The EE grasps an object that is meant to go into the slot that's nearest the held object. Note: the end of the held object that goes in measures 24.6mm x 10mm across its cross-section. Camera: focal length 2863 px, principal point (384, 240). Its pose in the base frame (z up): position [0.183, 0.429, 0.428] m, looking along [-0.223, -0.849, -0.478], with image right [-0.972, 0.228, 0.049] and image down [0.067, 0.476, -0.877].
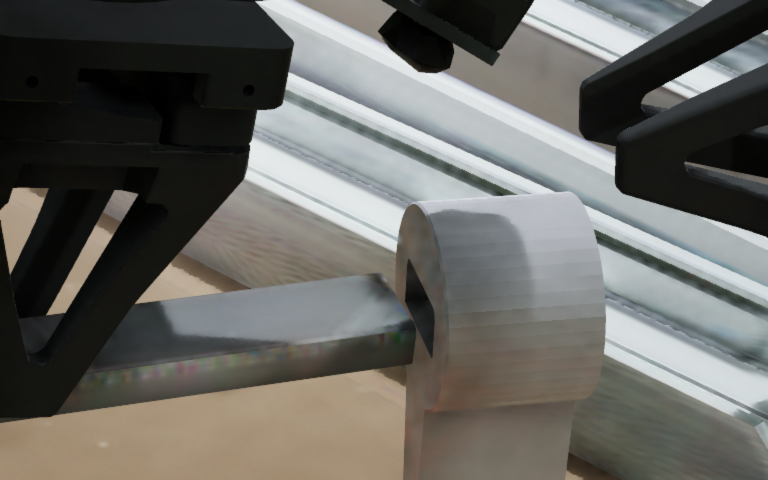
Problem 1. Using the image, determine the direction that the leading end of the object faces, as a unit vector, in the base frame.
[-0.99, -0.16, -0.03]
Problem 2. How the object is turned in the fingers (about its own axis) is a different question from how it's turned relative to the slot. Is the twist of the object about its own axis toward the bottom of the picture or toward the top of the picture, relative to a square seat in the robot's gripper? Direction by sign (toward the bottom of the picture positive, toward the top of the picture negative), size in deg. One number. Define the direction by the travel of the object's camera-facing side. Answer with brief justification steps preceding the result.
Across its leading end, its midline runs from (393, 333) to (399, 298)
Square in the fingers, that would run from (395, 334) to (397, 296)
So it's rolled about 9° toward the bottom of the picture
Answer: 9
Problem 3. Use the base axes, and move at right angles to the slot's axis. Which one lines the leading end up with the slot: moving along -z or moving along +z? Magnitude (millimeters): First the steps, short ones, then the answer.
Move toward the bottom of the picture ≈ -1.7 mm, along [0.00, 0.51, -0.86]
Move to the far side ≈ -0.2 mm, along [0.00, -0.86, -0.51]
z: -1.7 × -0.86 + -0.2 × -0.51 = 1.6 mm
Answer: +z, 1.6 mm
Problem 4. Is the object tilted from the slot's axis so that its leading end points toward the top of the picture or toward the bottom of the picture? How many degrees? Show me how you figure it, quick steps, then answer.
Leading end at (396, 315)
50 mm back along its center line: (194, 343)
If it were straight, that would be at (185, 331)
The difference has a component of 11.9 px toward the bottom of the picture
At about 4.37 px/mm, that's 11.9 / 4.37 = 2.7 mm
Its tail end leans asin(2.7 / 50) = 3° that way, so its leading end points toward the top of the picture
Answer: up, 3°
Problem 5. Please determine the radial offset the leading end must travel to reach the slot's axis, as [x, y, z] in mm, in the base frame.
[0.0, -0.7, 1.6]
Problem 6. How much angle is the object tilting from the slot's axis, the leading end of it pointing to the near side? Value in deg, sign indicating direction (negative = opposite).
-9
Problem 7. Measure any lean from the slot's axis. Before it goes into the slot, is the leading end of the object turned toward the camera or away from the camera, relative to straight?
away
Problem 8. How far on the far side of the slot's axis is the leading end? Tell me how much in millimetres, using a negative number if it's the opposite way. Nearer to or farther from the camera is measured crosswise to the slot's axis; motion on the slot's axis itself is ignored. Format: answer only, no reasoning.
0.2
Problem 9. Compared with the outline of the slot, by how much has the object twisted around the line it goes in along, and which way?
Clockwise, 6°.
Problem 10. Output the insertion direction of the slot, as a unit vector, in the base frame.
[-1.00, 0.00, 0.00]
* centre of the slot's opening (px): (419, 306)
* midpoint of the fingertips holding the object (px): (6, 385)
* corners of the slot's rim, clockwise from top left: (407, 254), (435, 312), (432, 360), (404, 301)
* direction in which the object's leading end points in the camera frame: [0.92, -0.11, 0.37]
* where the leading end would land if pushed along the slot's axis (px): (420, 314)
